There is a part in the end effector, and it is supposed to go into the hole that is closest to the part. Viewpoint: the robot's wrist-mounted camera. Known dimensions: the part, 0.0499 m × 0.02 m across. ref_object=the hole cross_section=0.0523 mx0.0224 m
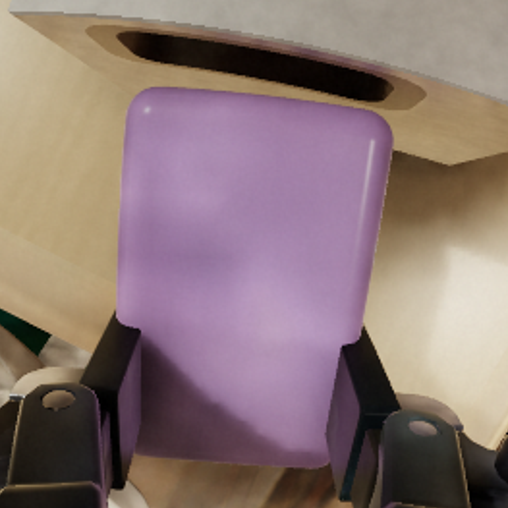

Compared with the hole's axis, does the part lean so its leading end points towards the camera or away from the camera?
Towards
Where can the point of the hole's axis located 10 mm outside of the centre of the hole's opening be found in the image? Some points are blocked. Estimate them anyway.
[242, 113]
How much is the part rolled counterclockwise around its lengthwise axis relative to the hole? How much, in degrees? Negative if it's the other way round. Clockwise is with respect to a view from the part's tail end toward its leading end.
-6
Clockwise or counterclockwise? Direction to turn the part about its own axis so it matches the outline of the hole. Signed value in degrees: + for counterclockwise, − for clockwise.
6
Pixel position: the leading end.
[263, 96]
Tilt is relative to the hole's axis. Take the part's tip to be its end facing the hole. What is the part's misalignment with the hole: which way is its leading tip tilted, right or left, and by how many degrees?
Left, 6 degrees
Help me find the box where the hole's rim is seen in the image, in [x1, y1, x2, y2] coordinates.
[106, 28, 401, 106]
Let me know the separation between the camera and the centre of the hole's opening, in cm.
10.5 cm
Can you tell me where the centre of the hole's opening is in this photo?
[254, 64]
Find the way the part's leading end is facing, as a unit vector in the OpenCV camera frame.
[0.13, -0.92, -0.38]
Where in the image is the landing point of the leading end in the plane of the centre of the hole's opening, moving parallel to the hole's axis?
[270, 68]
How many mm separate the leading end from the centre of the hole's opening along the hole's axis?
5.8 mm
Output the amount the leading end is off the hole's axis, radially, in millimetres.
3.2 mm
